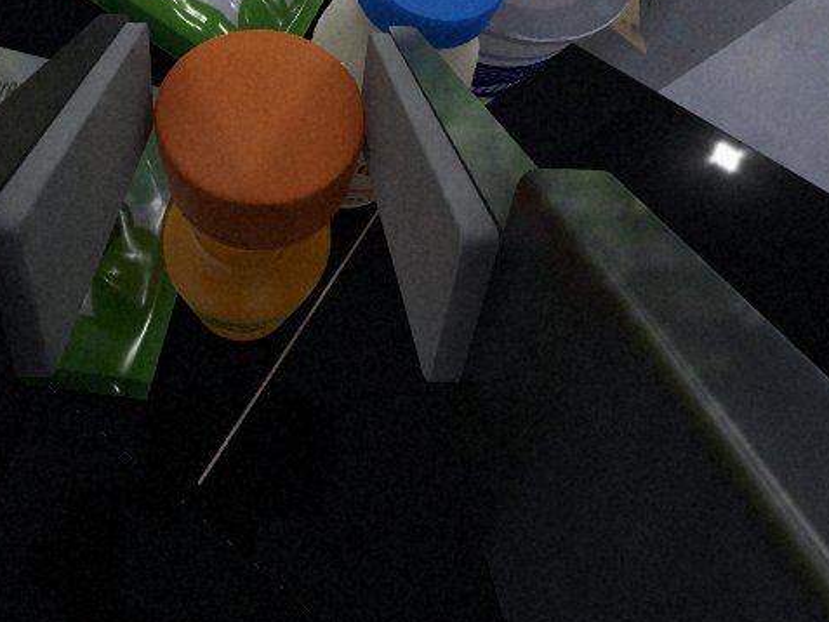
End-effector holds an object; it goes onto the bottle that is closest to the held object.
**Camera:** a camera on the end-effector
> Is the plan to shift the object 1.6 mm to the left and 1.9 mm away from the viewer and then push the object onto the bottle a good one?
No. Tilt the object's back end 8 degrees toward the viewer, pivoting on its leading end. Then make that move, and slide it straight on.
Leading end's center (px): [259, 161]
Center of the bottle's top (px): [248, 194]
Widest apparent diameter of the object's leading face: 185 px
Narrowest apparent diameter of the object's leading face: 165 px
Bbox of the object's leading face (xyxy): [166, 86, 351, 251]
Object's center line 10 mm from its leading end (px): [260, 132]
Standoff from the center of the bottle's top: 26.7 mm
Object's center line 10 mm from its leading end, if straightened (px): [261, 140]
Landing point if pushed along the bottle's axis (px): [255, 203]
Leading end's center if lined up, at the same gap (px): [250, 150]
